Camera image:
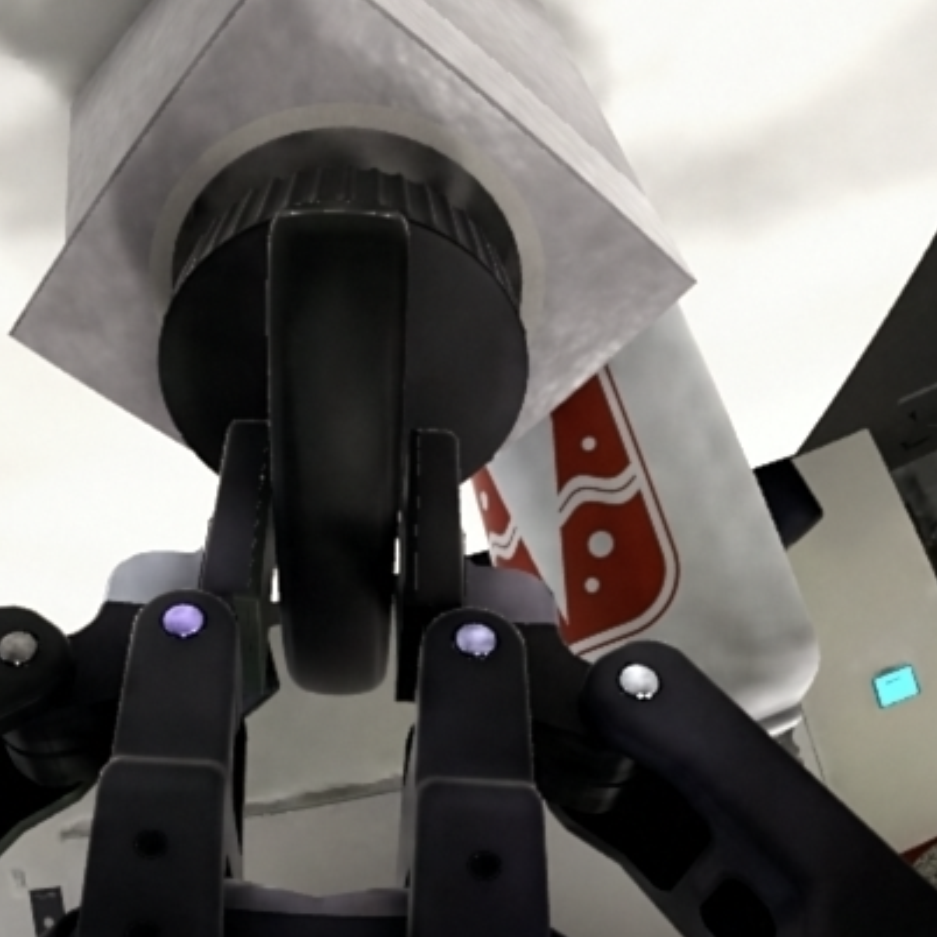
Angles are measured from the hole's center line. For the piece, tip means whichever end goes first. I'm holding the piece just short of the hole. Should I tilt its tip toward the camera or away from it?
Toward the camera.
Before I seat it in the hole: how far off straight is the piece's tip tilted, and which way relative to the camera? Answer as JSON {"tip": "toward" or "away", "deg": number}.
{"tip": "away", "deg": 3}
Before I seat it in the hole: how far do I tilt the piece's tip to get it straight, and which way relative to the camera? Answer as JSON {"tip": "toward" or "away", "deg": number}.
{"tip": "toward", "deg": 3}
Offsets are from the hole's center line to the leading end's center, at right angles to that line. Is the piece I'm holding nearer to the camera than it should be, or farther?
It's farther than it should be.
